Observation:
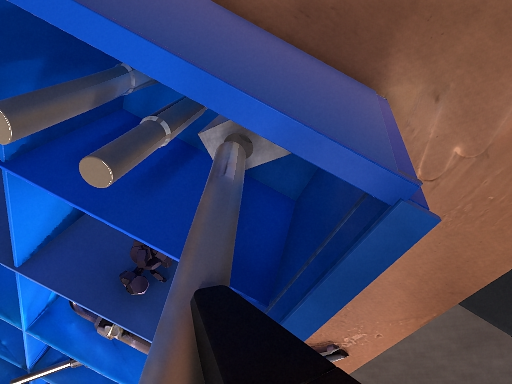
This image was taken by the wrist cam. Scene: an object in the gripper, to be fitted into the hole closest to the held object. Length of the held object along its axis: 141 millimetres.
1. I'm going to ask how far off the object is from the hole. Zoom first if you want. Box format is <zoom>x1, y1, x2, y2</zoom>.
<zoom>160, 110, 290, 240</zoom>
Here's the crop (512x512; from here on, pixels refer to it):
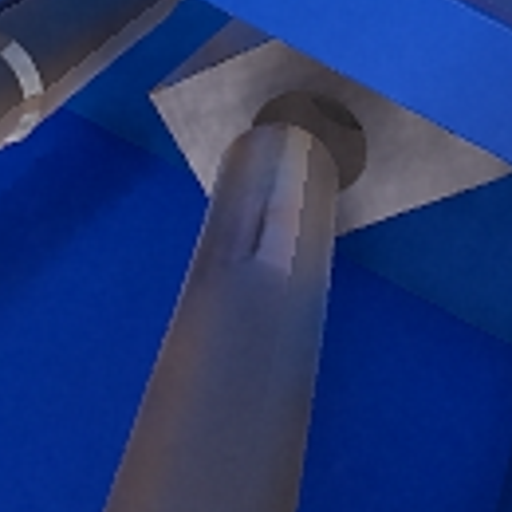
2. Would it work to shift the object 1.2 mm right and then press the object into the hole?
No. Swing the object's tail end 13° left, pivoting on its leading end. Then make that move, and push it straight in.
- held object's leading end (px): (279, 171)
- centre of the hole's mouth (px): (308, 145)
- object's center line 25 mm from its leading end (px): (262, 245)
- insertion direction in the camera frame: [0.25, -0.52, 0.82]
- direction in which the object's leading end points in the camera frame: [0.02, -0.53, 0.85]
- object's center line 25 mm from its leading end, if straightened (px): (223, 243)
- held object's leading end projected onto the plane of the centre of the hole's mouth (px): (301, 142)
